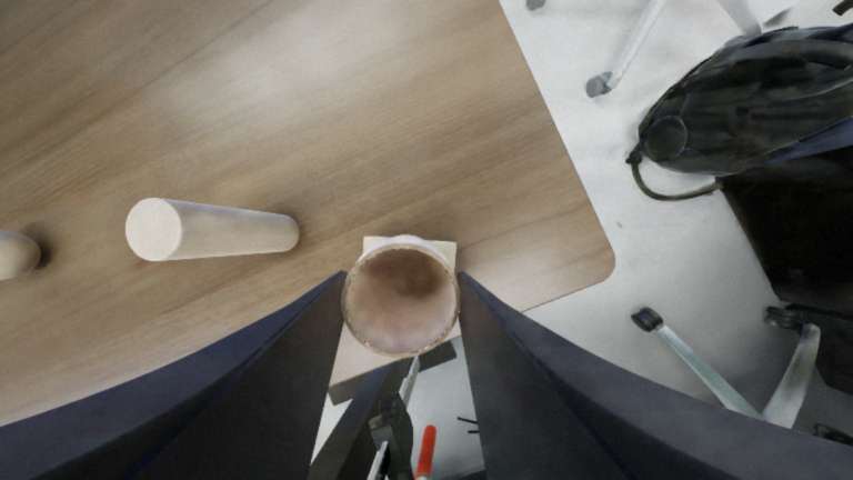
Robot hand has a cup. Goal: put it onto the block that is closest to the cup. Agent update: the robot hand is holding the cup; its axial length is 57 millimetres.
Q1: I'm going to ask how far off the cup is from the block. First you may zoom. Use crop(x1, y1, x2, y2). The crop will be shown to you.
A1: crop(310, 190, 510, 390)
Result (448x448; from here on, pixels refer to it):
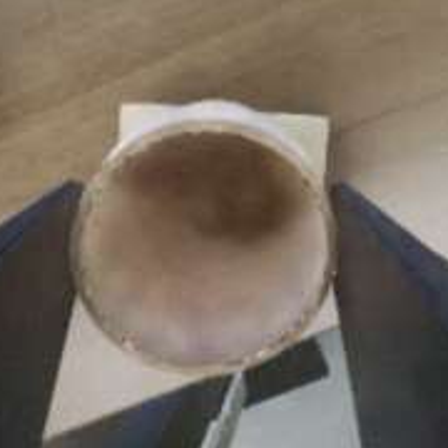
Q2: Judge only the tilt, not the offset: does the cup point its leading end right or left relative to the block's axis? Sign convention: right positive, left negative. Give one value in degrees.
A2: -10
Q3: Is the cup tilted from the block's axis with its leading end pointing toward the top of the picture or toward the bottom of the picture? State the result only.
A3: up
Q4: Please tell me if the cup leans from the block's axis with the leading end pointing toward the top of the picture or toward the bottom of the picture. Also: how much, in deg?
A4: 6° up
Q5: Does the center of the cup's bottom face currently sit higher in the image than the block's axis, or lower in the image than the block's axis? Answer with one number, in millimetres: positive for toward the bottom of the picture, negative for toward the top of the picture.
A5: +2.9
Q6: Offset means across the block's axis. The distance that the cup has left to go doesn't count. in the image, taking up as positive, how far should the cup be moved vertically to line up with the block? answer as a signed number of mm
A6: +2.9 mm
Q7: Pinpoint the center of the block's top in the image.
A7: (219,161)
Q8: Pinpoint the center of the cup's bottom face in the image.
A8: (214,175)
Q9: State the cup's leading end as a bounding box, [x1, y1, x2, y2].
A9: [137, 100, 290, 248]
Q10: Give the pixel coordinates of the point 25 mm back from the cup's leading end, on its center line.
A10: (211,201)
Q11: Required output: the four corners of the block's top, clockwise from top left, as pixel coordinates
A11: (120,102), (329,117), (321,221), (113,202)
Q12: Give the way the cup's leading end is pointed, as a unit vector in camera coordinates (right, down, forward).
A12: [-0.05, -0.12, 0.99]
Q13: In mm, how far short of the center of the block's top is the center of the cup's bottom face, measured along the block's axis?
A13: Unclear when looking along the axis: about 8 to 25 mm. A side view would help.
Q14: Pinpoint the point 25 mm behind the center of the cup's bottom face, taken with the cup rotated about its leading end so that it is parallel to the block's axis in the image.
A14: (193,188)
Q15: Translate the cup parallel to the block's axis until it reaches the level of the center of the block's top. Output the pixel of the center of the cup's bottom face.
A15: (221,171)
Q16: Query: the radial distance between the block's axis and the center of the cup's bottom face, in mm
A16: 3.0
